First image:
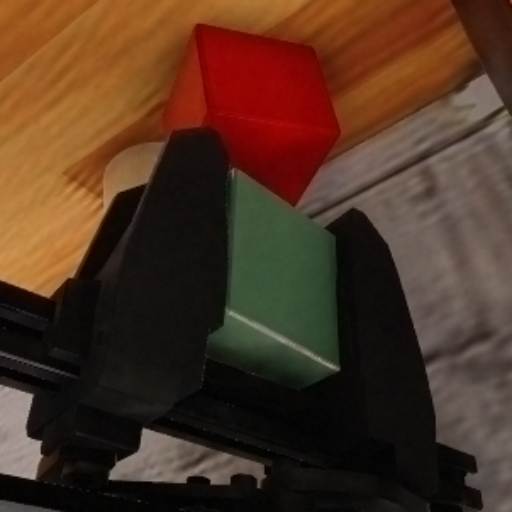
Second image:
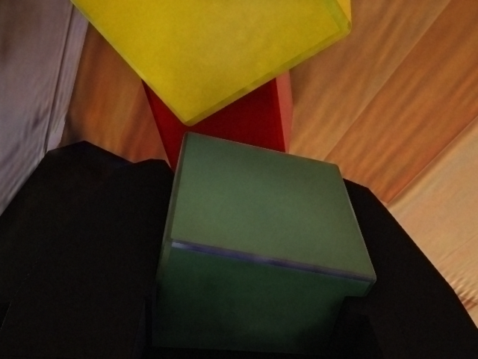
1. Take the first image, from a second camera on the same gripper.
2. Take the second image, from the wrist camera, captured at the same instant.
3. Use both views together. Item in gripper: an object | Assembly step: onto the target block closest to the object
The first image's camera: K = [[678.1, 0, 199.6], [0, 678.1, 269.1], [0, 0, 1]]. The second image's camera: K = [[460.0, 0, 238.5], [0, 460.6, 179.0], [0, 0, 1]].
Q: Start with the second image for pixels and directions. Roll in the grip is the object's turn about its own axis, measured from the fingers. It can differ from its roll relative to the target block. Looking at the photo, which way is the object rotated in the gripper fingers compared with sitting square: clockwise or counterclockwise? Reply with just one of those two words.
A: clockwise

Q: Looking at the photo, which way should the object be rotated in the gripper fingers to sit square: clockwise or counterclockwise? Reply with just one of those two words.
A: counterclockwise

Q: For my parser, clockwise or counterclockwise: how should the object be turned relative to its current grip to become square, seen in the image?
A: counterclockwise

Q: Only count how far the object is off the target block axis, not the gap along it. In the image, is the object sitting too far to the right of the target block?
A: Yes

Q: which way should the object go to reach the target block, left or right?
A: left

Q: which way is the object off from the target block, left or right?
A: right

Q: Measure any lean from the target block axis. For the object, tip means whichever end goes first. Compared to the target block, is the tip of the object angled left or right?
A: Left.

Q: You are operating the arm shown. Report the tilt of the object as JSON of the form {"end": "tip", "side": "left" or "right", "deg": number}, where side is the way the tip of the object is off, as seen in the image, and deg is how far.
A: {"end": "tip", "side": "left", "deg": 7}

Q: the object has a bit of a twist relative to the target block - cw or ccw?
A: cw

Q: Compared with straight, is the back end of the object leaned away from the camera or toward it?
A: Toward the camera
